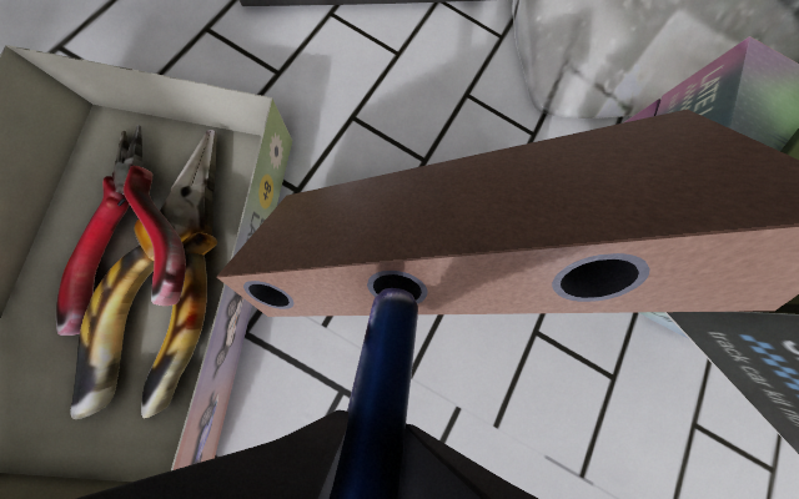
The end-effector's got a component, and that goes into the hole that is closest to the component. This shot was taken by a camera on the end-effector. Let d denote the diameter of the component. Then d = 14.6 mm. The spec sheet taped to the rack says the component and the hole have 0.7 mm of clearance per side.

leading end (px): (397, 293)
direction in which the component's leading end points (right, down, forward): [0.15, -0.77, 0.62]
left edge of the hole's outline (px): (372, 285)
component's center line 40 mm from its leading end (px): (369, 453)
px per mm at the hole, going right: 3.1
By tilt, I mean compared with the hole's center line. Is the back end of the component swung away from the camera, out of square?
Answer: Yes
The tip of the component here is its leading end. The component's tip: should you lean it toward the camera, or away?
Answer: away
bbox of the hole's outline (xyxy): [373, 274, 421, 303]
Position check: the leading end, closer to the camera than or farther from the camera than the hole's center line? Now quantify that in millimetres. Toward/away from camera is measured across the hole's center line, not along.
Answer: farther, 0.4 mm
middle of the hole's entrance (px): (397, 289)
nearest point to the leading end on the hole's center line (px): (396, 292)
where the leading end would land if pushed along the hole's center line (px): (398, 290)
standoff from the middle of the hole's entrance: 1.0 mm
